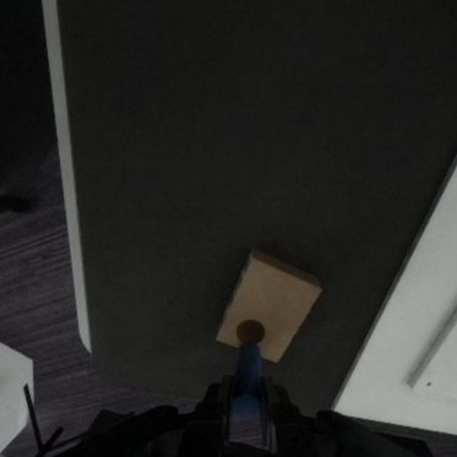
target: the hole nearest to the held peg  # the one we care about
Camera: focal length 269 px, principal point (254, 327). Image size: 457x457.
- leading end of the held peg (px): (248, 351)
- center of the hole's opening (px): (250, 332)
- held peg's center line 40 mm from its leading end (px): (246, 393)
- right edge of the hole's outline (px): (265, 333)
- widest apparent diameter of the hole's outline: 29 px
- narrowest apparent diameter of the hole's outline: 25 px
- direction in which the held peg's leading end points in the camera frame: [0.01, -0.52, 0.86]
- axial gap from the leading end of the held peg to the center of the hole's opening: 5 mm
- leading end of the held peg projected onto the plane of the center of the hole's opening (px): (249, 347)
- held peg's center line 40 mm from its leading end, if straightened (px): (246, 391)
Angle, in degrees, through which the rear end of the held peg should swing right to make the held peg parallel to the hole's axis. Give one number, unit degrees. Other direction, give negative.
-0.6
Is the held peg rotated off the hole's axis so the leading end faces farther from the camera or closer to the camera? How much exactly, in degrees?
closer, 1.6°
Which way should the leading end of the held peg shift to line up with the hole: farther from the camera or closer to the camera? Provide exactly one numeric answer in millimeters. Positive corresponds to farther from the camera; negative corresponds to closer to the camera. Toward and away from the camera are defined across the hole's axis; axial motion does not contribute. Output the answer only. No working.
-12
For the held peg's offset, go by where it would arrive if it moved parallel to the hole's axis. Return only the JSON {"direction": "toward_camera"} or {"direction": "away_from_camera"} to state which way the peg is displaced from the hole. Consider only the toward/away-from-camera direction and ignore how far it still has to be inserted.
{"direction": "away_from_camera"}
